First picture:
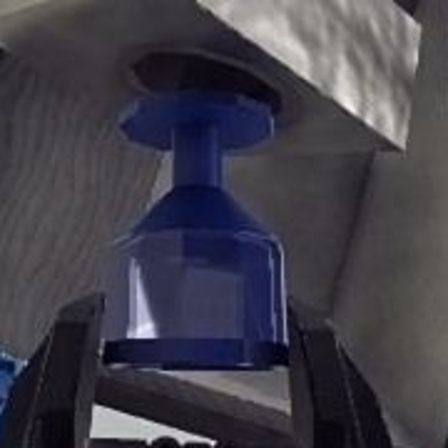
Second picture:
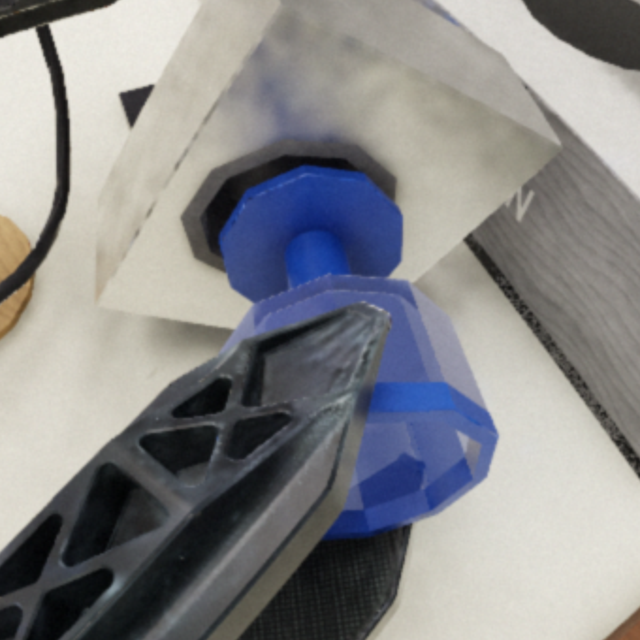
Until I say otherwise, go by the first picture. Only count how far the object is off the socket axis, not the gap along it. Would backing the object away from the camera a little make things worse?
Yes
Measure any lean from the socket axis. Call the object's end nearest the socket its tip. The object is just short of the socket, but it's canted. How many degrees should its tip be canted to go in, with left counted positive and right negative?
-14.4°
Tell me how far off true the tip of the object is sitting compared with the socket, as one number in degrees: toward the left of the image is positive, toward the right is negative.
14.4°
